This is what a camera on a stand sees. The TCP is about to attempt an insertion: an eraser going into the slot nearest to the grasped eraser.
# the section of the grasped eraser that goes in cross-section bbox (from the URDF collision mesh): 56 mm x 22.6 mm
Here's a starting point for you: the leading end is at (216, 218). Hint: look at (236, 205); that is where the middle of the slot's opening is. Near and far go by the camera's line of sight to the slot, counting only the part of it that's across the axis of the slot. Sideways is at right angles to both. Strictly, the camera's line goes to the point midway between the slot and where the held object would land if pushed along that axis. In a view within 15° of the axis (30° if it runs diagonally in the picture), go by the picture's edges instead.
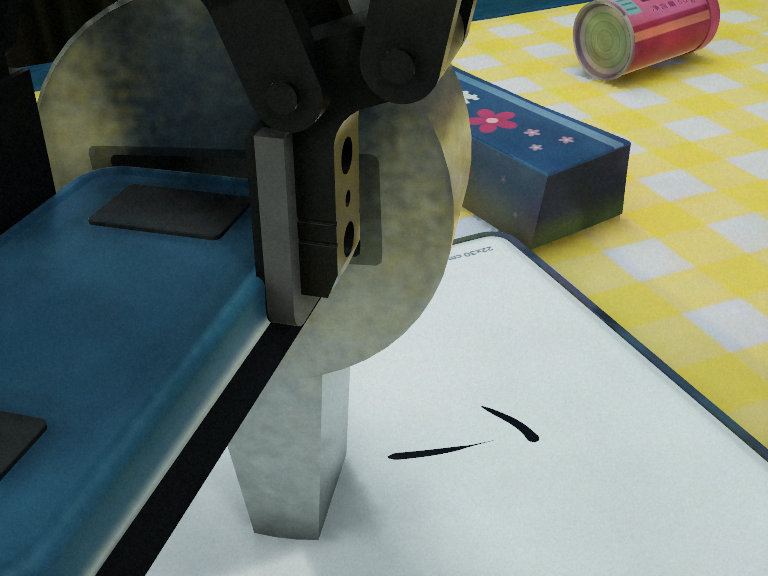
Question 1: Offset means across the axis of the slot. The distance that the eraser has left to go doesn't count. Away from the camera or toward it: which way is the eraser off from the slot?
away

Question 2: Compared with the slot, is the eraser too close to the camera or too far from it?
Too far

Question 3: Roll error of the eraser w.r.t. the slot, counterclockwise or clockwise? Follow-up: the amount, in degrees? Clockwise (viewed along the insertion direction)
clockwise, 2°

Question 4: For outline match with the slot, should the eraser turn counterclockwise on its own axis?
yes
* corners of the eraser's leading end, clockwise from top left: (117, 162), (310, 183), (315, 275), (132, 250)
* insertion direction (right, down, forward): [0.19, -0.52, 0.83]
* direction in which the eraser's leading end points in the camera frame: [0.27, -0.50, 0.83]
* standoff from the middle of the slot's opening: 4 mm
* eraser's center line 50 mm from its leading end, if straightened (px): (120, 349)
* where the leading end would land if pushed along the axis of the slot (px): (223, 210)
